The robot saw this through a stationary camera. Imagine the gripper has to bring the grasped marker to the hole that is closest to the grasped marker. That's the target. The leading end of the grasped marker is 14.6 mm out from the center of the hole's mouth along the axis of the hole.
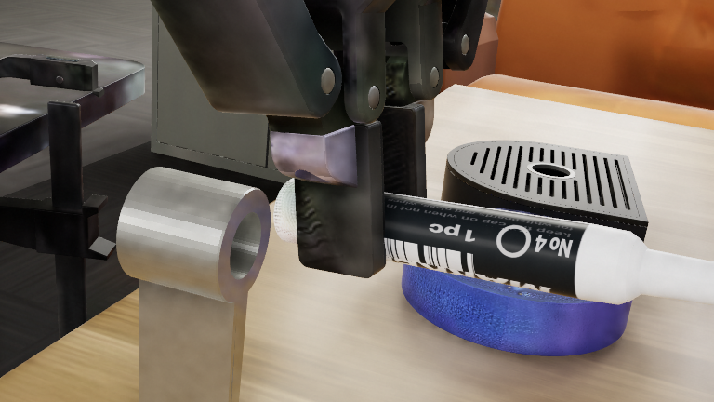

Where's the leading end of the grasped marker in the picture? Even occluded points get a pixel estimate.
(292, 209)
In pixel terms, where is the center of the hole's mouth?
(246, 245)
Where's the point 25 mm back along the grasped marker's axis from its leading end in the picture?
(371, 223)
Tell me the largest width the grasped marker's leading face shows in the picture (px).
66 px
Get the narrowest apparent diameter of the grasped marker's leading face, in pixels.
37 px
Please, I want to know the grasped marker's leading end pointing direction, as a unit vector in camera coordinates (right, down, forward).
[-0.85, -0.14, 0.50]
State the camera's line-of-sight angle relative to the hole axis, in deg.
67°
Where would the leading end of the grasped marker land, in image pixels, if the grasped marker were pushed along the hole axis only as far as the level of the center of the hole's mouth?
(245, 199)
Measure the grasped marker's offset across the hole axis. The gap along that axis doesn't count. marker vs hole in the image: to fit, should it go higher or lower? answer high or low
low
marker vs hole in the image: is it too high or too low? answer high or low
high
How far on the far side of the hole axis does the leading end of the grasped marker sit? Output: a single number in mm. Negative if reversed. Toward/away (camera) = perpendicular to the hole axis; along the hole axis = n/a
-8.5
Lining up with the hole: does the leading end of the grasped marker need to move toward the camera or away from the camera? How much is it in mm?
away, 8.5 mm
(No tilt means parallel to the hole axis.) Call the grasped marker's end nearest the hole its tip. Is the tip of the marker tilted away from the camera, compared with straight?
Yes
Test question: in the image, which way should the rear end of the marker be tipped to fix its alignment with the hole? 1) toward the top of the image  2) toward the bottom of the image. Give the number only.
2
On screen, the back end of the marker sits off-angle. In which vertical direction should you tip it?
Down
